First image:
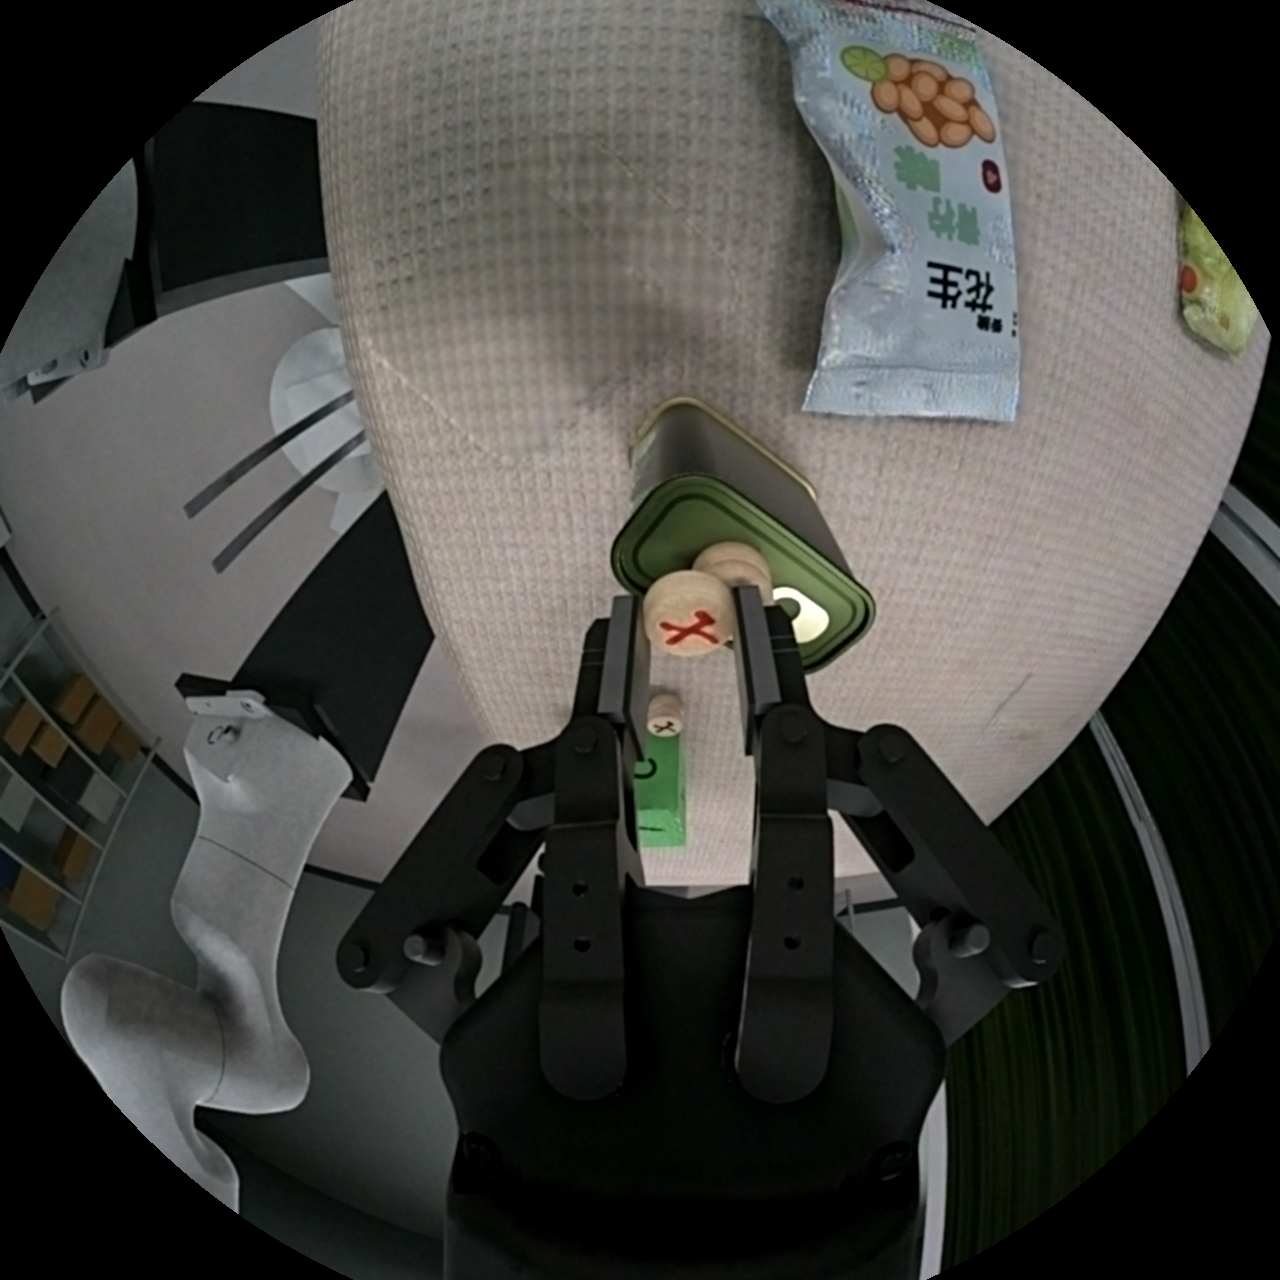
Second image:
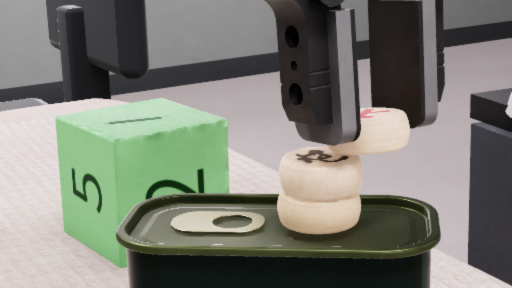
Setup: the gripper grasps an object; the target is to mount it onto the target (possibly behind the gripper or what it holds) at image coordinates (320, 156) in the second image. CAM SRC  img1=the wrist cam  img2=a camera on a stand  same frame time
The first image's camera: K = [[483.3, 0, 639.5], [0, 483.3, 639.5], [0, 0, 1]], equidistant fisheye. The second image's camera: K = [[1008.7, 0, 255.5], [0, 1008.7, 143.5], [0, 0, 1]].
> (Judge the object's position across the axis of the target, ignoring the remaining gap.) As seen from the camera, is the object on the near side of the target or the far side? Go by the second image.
far
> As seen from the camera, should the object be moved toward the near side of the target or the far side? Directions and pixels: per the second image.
near
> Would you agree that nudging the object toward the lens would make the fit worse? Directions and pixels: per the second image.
No
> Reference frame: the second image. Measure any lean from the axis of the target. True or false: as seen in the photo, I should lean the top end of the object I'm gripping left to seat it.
False
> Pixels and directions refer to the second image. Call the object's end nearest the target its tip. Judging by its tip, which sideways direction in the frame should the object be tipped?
Left
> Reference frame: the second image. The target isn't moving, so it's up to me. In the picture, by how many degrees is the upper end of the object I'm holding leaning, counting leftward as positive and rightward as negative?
3°
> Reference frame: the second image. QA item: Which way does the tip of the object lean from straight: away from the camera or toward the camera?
The tip leans 4° toward the camera.
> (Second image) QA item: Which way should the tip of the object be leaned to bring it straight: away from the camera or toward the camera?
The tip should be leaned 4° away from the camera.
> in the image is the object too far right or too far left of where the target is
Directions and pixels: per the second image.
too far right
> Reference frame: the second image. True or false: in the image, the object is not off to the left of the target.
True
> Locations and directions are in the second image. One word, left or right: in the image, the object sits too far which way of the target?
right
